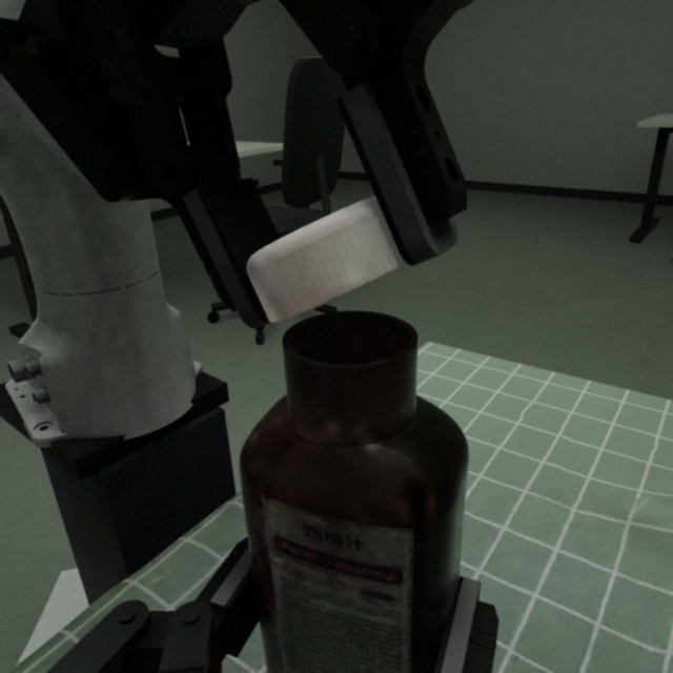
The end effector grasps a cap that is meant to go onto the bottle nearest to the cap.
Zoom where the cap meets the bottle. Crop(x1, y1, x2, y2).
crop(230, 140, 510, 420)
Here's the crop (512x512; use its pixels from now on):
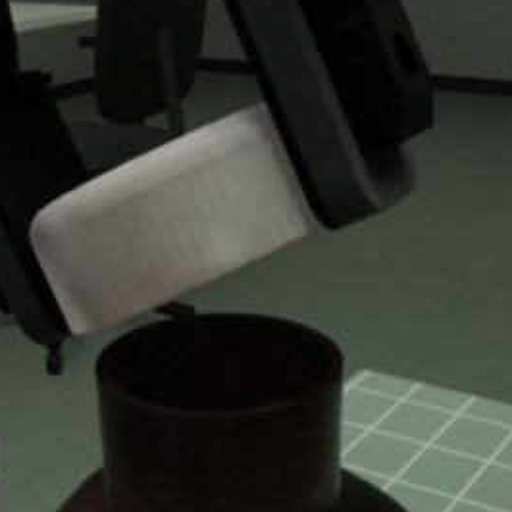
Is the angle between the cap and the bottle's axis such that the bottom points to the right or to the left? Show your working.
Bottom at (214, 269)
10 mm back along its center line: (183, 200)
If it were straight, that would be at (212, 196)
The difference has a component of 29.5 px to the left
At about 7.63 px/mm, that's 29.5 / 7.63 = 3.9 mm
Its top leans asin(3.9 / 10) = 23° that way, so its bottom points to the right
So: Right
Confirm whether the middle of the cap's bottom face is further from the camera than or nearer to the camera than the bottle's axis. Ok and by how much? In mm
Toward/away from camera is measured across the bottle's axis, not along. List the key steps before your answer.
Bottom at (214, 269), bottle at (219, 359)
Gap along the axis ≈ 13.3 mm
Pushed straight on, it lands at (217, 359)
Its miss has a component of 0.7 px nearer to the camera
Scale that way ≈ 2.99 px/mm
Offset = 0.7 / 2.99 = 0.2 mm
So: Nearer, 0.2 mm
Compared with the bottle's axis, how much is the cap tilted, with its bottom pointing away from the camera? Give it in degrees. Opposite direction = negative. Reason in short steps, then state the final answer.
If it were straight, the cap would be seen about 70° from end-on
It's seen about 86° from end-on
Its top leans 86 - 70 = 16° further from the camera, so its bottom points nearer to the camera
So: -16
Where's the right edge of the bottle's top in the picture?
(344, 355)
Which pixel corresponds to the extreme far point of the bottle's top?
(217, 312)
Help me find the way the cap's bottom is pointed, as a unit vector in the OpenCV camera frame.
[0.42, 0.90, 0.14]
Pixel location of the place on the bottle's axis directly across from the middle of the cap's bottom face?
(216, 268)
